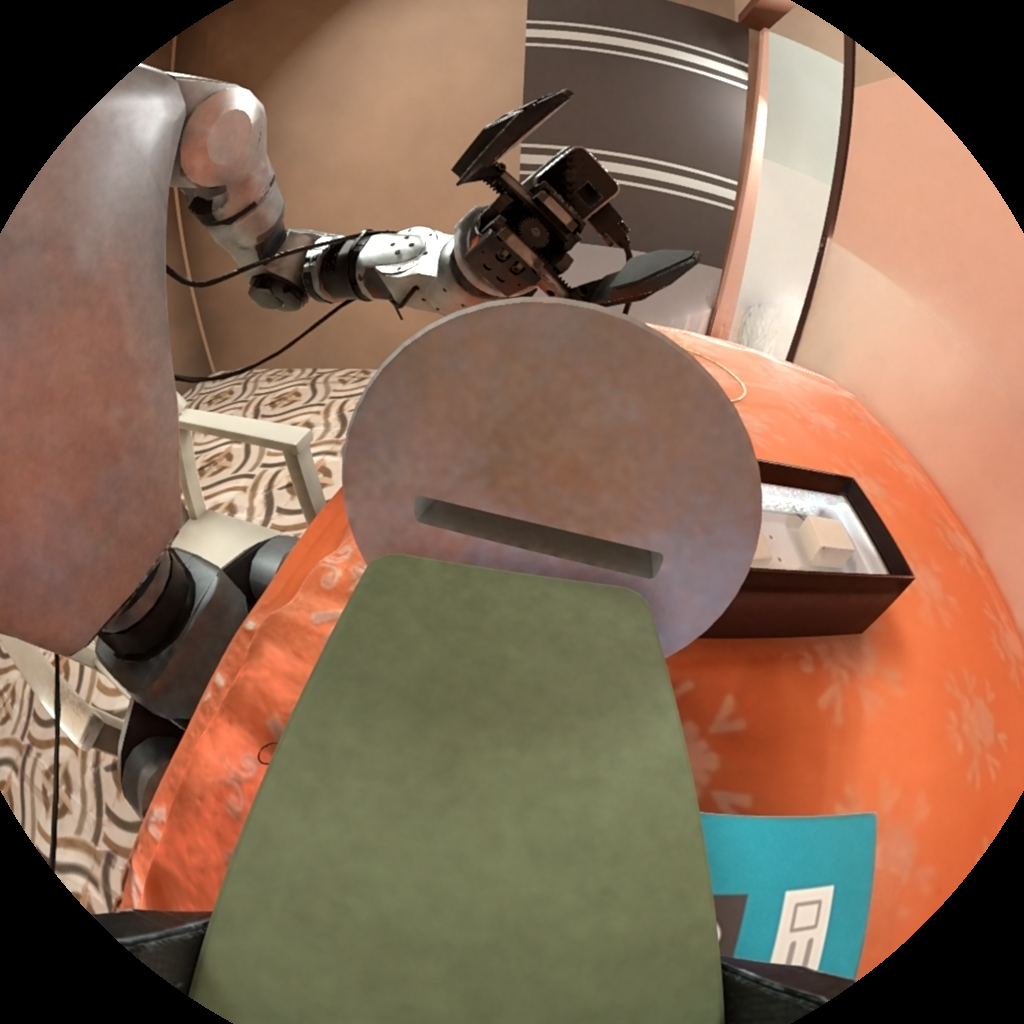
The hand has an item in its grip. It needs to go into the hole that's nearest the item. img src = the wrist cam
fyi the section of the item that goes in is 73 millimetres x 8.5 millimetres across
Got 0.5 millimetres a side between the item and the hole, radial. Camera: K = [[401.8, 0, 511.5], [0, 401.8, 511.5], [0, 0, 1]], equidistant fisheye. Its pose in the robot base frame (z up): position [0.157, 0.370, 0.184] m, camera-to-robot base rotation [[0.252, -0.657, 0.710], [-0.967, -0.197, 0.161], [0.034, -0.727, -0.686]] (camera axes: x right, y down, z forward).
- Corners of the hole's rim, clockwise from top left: (414, 494), (665, 554), (655, 580), (414, 521)

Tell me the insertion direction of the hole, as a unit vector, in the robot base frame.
[0.97, 0.00, -0.23]
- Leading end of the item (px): (510, 581)

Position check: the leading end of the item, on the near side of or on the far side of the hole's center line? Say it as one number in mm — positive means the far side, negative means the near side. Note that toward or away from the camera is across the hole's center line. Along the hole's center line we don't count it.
5.7

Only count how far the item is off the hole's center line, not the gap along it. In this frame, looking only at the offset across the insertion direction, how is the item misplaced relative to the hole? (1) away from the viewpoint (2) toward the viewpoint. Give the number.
1
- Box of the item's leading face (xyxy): [387, 548, 635, 607]
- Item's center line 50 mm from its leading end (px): (492, 759)

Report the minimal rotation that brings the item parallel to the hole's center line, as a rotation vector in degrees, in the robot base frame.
[-2, 0, -10]
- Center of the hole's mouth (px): (534, 537)
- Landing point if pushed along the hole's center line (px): (522, 550)

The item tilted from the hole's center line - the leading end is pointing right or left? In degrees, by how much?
Left, 10°

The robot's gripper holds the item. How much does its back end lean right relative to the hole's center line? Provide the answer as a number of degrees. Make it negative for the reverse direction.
10
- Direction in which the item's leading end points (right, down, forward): [0.06, -0.49, 0.87]

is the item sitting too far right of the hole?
no

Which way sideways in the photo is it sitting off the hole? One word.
left

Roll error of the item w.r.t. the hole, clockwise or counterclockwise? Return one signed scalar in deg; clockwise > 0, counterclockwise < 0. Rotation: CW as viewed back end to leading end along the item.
1

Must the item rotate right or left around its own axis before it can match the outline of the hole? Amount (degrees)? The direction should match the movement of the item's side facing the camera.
Left, 1°

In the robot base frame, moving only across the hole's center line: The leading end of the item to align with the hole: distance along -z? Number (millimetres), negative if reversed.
-5.1
